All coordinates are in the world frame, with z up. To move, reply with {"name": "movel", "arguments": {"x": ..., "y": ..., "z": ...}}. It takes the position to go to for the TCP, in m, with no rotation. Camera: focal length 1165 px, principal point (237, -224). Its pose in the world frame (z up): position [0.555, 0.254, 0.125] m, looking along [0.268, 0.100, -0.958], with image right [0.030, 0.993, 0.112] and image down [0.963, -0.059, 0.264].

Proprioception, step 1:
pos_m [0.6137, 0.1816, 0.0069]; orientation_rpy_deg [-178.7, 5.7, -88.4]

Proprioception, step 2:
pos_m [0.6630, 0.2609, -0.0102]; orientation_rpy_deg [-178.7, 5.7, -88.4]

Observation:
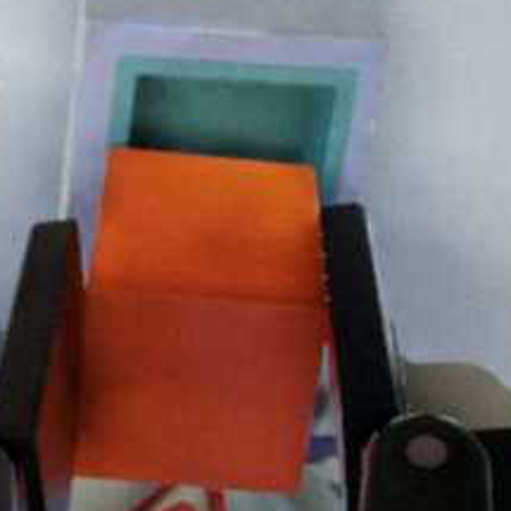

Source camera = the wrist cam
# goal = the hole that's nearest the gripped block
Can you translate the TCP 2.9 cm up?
{"name": "movel", "arguments": {"x": 0.6630, "y": 0.2609, "z": 0.0188}}

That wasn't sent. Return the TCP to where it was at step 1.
{"name": "movel", "arguments": {"x": 0.6137, "y": 0.1816, "z": 0.0069}}

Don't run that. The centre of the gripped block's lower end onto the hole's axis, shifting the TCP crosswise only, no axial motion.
{"name": "movel", "arguments": {"x": 0.6566, "y": 0.2655, "z": -0.0102}}

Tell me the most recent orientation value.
[-178.7, 5.7, -88.4]
